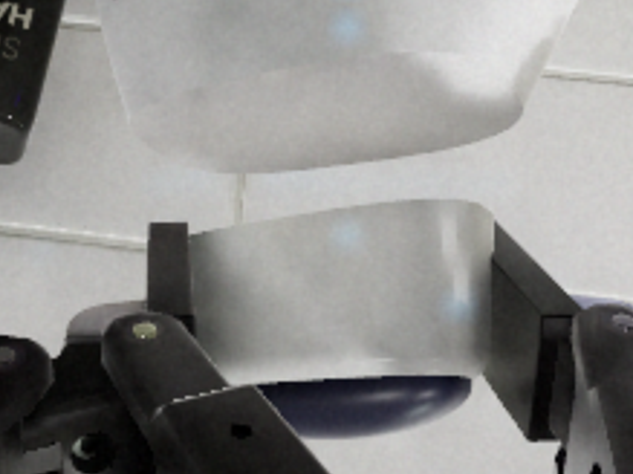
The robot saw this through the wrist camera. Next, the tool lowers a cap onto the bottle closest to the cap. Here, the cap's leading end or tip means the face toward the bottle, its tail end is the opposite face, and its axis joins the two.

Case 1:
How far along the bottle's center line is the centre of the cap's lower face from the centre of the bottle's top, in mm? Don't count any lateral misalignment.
7 mm
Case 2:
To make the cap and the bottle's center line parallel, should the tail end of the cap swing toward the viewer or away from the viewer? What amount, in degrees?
7° toward
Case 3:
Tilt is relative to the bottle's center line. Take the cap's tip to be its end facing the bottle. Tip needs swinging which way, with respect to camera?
Away from the camera.
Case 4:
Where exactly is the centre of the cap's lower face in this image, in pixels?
(319, 235)
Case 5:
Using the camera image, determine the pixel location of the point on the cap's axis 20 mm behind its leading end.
(329, 348)
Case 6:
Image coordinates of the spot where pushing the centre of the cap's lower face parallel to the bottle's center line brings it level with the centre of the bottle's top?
(321, 200)
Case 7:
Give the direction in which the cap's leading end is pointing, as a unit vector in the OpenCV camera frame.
[-0.01, -0.93, 0.37]
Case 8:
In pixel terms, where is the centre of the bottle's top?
(311, 122)
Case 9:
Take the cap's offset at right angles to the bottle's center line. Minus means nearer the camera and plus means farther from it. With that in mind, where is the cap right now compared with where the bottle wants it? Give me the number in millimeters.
+32 mm
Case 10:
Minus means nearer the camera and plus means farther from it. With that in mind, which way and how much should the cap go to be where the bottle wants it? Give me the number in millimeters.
-32 mm
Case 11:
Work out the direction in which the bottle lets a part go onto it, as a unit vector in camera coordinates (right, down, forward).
[0.14, -0.88, 0.45]
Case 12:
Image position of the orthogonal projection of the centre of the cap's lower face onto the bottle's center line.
(308, 162)
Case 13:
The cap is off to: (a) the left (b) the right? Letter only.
b
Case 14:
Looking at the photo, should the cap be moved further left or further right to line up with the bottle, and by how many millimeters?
Further left, 2 mm
